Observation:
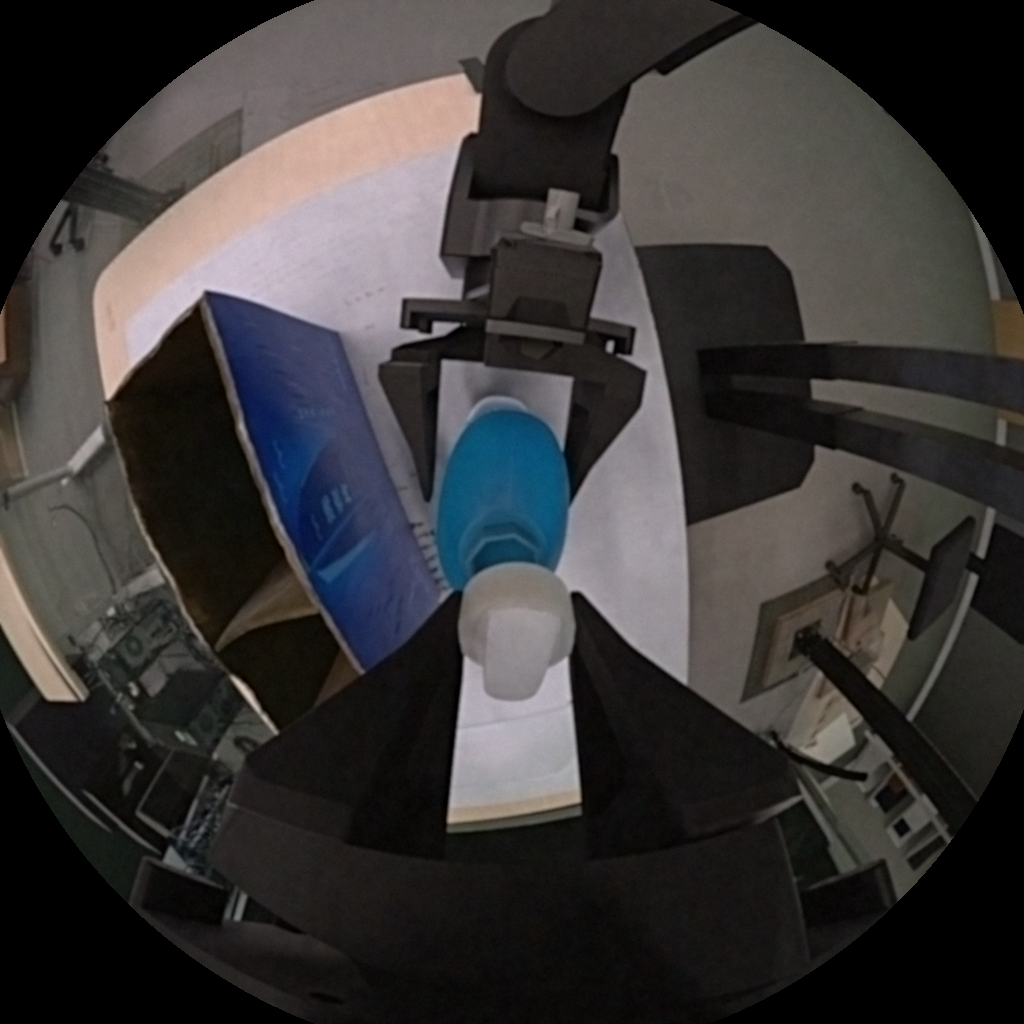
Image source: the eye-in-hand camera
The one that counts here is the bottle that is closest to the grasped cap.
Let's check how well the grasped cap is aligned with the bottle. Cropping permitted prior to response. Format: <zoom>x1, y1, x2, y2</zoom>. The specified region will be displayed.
<zoom>370, 450, 620, 700</zoom>
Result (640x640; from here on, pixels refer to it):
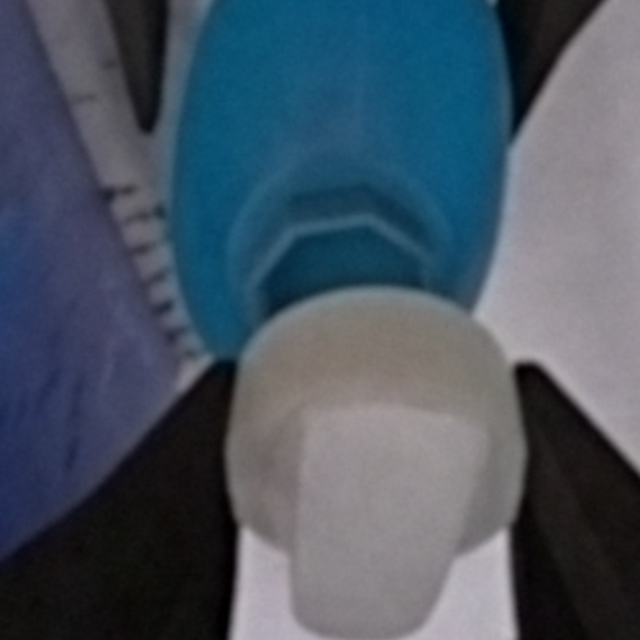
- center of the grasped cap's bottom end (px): (374, 394)
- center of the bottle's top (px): (345, 307)
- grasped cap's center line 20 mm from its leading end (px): (375, 533)
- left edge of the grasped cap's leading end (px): (238, 400)
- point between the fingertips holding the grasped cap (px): (375, 400)
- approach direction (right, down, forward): [-0.06, -0.33, 0.94]
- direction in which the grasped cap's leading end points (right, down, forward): [0.01, -0.52, 0.86]
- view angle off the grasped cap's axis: 45 degrees
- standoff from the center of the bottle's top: 17 mm
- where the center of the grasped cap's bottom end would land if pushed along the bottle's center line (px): (365, 324)
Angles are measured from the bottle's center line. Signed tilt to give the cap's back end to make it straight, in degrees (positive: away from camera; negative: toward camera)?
-12°
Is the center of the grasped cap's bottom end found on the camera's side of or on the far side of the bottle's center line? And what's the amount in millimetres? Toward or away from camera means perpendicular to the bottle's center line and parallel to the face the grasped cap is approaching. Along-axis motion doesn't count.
far side, 3 mm
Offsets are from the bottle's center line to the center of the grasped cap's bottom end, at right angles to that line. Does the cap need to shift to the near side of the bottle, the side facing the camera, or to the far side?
near
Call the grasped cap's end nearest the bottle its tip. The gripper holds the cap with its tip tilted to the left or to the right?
The tip is tilted to the right.
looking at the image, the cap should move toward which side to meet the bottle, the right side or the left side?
the left side
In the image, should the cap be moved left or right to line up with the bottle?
Left
